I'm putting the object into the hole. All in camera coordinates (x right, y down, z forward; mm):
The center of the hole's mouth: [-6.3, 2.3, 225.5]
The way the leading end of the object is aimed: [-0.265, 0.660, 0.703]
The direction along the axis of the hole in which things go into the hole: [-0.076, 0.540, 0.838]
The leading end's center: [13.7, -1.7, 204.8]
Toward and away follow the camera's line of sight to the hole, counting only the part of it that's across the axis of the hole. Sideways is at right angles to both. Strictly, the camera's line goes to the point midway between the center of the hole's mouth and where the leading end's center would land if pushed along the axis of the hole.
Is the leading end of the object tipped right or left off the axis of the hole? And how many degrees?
left, 9°

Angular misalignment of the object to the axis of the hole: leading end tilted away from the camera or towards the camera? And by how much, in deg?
towards, 12°

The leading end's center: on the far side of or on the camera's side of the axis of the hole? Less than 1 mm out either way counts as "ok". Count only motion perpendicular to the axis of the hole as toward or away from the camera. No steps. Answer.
camera's side

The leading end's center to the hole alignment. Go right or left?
left
